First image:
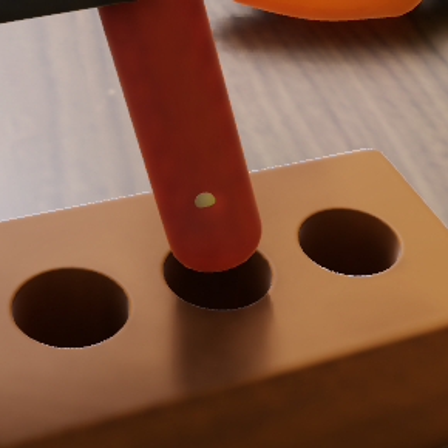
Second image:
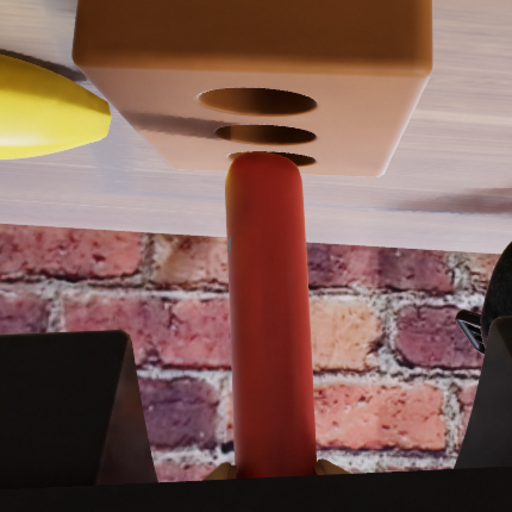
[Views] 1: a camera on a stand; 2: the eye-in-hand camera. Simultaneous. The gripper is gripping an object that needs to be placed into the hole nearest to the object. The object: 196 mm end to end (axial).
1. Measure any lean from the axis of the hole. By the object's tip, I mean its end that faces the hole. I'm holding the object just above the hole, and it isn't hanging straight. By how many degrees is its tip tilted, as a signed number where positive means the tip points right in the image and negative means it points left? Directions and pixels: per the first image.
14.7°
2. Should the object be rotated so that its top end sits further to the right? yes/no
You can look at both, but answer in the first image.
yes
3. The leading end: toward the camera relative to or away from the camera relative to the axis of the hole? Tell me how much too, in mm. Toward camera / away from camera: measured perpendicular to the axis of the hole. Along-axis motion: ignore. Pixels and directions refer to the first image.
0 mm
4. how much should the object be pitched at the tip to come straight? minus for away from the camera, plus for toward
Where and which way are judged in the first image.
+6.0°
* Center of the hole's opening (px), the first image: x=218, y=272
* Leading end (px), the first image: x=221, y=253
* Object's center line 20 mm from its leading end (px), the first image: x=197, y=170
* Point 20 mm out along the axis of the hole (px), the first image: x=225, y=184
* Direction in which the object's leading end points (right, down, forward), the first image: [0.13, 0.61, 0.78]
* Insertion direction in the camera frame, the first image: [-0.12, 0.68, 0.72]
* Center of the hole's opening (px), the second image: x=265, y=134
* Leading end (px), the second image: x=262, y=158
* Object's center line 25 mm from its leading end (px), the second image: x=257, y=282
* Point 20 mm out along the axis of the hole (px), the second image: x=260, y=237
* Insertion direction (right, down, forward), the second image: [0.05, -0.96, 0.29]
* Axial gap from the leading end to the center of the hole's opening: 5 mm
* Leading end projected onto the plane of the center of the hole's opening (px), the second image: x=263, y=134
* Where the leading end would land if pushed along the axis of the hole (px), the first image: x=219, y=273
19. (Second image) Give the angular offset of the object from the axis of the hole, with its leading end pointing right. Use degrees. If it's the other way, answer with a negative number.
-0.5
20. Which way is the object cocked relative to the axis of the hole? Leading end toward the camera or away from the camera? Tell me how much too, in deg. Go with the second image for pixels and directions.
Away, 15.8°
